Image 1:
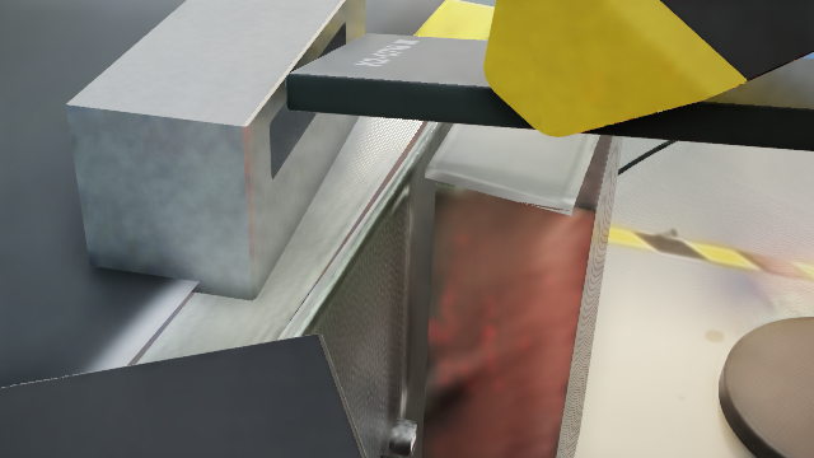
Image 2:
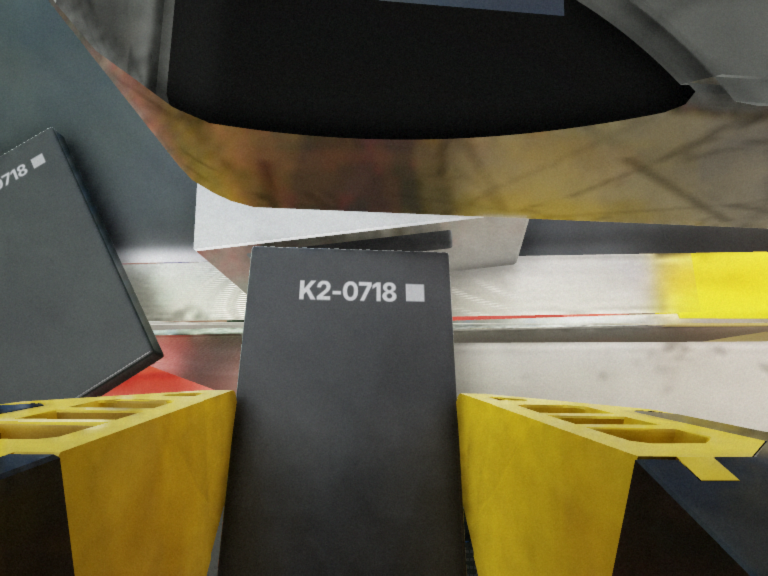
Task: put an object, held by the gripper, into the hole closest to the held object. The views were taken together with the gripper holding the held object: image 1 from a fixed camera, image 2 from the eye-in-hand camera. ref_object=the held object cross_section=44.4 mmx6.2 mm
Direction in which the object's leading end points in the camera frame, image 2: [0.00, -0.92, 0.40]
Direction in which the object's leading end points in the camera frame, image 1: [-0.96, -0.10, 0.24]
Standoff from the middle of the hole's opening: 3 mm
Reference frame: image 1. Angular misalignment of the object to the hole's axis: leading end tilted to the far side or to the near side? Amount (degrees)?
5° to the far side
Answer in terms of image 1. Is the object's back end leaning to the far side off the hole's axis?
No
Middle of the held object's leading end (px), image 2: x=351, y=254
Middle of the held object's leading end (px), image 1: x=329, y=68
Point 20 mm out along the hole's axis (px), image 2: x=355, y=330
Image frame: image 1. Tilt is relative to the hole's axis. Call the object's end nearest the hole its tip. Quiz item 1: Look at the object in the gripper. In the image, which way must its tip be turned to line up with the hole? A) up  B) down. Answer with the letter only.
A
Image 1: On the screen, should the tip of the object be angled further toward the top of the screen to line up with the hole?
Yes
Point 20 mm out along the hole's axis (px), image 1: x=419, y=106
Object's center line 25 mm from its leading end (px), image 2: x=348, y=359
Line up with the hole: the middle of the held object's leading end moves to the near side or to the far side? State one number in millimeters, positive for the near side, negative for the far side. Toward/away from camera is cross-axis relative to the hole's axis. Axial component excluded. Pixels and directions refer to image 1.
-1
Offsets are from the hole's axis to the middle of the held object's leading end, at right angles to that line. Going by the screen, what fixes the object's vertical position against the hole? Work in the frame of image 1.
Bring it lower
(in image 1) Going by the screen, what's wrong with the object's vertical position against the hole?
It's high
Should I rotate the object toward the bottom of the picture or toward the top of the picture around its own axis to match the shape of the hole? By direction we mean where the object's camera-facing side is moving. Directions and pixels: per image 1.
Down
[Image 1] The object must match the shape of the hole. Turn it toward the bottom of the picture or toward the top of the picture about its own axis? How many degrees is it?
12° down
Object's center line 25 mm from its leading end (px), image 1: x=464, y=77
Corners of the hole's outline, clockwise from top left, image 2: x=245, y=253, x=452, y=229, x=452, y=247, x=260, y=269
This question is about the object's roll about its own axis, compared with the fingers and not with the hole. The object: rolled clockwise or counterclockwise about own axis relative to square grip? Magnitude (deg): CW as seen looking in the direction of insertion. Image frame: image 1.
1° counterclockwise
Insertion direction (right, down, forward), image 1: [-0.98, -0.13, 0.16]
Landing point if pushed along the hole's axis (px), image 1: x=313, y=66
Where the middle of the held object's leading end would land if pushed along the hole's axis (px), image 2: x=350, y=241
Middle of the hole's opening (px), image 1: x=312, y=93
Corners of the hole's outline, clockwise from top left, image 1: x=345, y=20, x=345, y=69, x=271, y=181, x=269, y=123
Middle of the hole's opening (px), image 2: x=350, y=250
